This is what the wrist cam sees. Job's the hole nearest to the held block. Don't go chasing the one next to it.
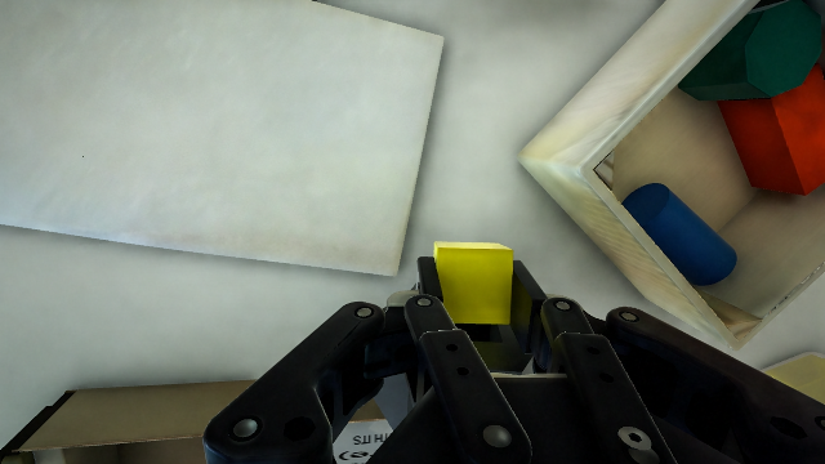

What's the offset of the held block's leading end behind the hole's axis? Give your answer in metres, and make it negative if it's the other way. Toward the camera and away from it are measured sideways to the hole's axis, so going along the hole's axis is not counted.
-0.0061
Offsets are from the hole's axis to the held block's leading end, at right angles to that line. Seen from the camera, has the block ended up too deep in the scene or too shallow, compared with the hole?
Too shallow
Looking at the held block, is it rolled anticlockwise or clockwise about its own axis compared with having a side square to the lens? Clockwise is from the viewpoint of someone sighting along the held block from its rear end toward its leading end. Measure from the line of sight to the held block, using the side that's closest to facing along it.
Anticlockwise
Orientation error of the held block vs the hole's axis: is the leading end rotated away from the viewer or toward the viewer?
Toward
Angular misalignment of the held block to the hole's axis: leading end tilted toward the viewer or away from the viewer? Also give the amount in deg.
Toward, 11.7°
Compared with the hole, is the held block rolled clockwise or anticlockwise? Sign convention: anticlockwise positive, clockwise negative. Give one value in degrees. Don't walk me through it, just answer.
2.0
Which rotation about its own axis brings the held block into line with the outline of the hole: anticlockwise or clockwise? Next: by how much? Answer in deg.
Clockwise, 2.0°
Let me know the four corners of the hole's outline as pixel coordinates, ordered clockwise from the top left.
(423, 302), (492, 306), (504, 343), (421, 337)
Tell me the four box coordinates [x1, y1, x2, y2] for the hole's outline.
[421, 302, 504, 343]
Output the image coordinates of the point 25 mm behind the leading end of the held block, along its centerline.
(470, 255)
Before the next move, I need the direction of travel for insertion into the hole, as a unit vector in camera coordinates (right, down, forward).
[-0.05, 0.96, 0.26]
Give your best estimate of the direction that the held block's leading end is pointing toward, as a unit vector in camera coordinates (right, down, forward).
[-0.03, 1.00, 0.06]
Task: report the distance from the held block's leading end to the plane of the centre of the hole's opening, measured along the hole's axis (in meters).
0.0067 m
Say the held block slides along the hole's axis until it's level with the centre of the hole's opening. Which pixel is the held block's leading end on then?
(466, 328)
